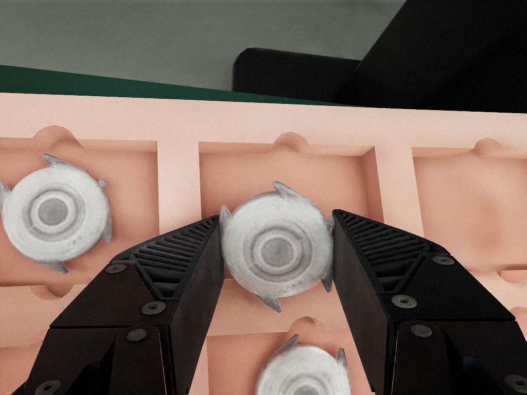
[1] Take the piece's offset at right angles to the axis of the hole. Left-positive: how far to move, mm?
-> -11.2 mm
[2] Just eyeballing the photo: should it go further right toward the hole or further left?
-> It should go further right.
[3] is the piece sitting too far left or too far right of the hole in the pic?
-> too far left
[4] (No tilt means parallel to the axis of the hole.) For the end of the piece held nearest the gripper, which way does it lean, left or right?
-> left
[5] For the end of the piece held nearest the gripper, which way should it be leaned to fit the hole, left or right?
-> right
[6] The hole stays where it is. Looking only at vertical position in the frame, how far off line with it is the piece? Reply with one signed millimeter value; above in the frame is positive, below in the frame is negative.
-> -15.8 mm
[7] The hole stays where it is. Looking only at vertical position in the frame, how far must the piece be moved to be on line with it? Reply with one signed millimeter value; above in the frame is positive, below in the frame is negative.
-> +15.8 mm
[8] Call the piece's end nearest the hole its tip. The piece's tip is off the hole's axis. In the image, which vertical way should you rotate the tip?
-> Down
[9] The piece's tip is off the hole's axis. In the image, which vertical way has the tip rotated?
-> Up
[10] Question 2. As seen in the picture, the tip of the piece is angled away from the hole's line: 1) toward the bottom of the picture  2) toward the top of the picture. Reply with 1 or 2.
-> 2
